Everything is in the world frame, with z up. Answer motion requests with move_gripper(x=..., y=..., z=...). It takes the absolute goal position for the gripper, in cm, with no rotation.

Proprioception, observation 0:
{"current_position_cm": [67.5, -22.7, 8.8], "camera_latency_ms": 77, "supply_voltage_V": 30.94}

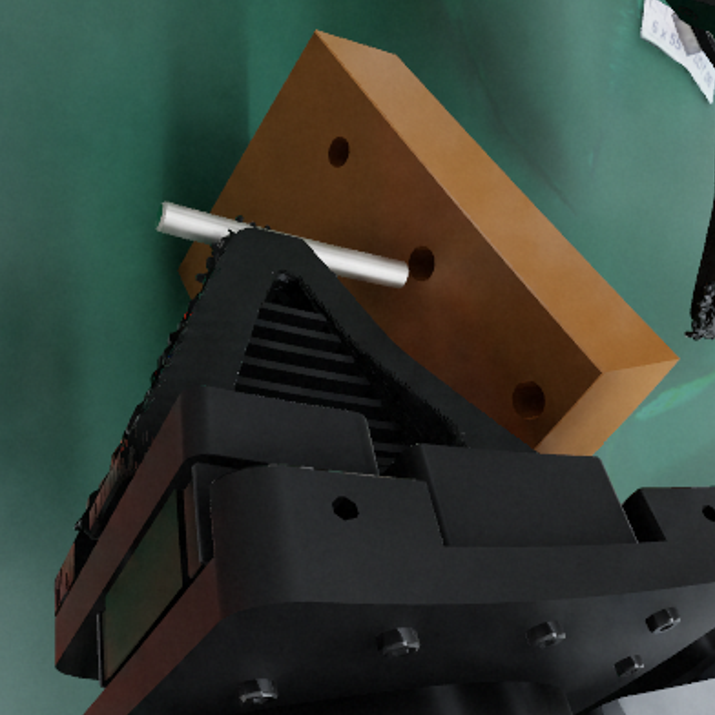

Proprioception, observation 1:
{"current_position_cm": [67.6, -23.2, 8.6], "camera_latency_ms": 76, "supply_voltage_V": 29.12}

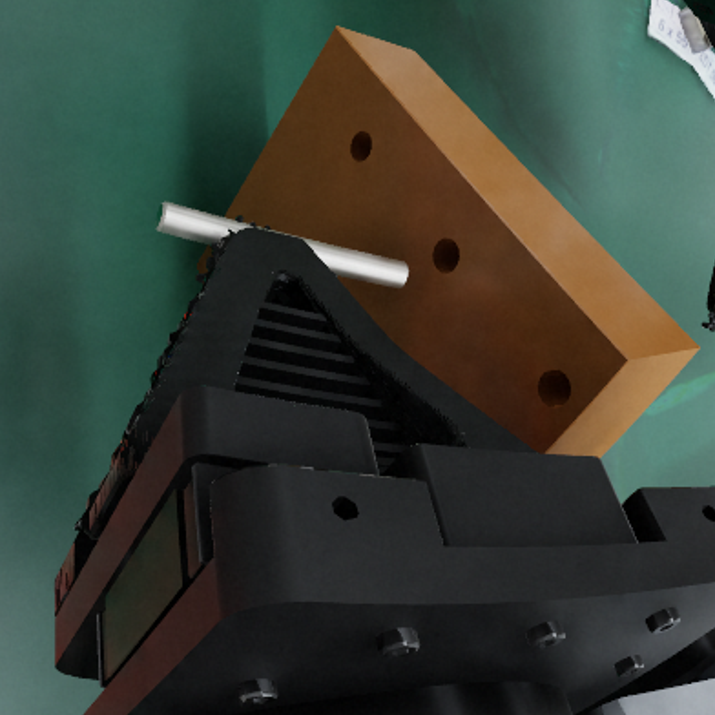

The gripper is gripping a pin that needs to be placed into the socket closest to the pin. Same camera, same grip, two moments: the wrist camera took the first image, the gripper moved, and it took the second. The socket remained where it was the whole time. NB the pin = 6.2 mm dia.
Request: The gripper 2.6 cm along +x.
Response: move_gripper(x=70.2, y=-23.2, z=8.6)

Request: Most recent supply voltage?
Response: 29.12 V

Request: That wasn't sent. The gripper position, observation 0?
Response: [67.5, -22.7, 8.8]

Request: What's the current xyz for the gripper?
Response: [67.6, -23.2, 8.6]
